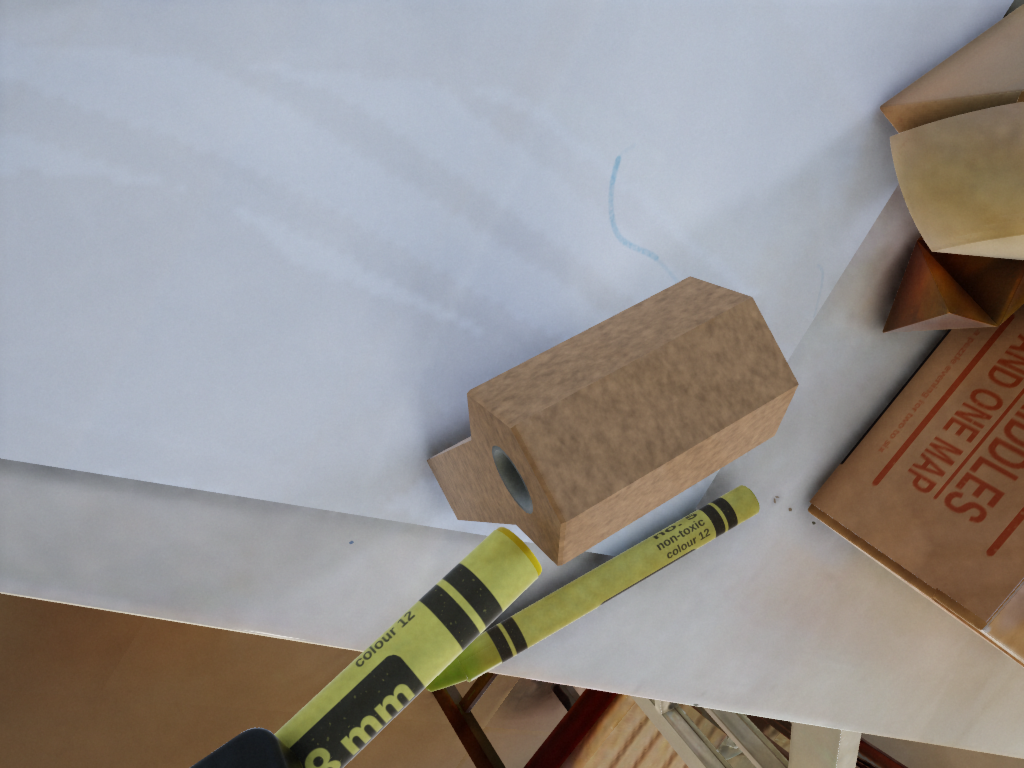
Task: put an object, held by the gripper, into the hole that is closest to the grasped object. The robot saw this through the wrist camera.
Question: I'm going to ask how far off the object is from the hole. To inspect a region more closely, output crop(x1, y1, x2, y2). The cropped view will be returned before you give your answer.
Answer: crop(280, 418, 630, 768)
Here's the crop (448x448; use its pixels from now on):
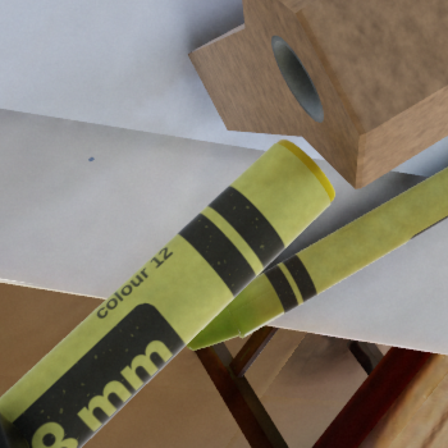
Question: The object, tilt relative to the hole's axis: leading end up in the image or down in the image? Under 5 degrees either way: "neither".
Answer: up
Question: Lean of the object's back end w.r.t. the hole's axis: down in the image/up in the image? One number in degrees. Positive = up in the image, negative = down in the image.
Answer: -12
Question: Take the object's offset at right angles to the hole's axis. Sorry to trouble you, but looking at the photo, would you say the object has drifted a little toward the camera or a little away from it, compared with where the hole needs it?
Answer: toward
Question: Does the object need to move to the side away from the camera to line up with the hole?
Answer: Yes
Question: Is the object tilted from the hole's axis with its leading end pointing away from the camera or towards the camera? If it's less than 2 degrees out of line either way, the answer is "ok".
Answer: ok
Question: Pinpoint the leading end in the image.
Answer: (308, 167)
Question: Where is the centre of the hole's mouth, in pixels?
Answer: (297, 78)
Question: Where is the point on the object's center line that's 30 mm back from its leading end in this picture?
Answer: (69, 395)
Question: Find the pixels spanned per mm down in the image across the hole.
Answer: 9.9
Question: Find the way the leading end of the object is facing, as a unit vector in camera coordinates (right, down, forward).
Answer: [0.72, -0.61, 0.34]
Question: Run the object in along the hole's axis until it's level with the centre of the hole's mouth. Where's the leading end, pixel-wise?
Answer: (339, 149)
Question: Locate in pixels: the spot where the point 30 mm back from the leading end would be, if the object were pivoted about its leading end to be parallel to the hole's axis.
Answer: (29, 333)
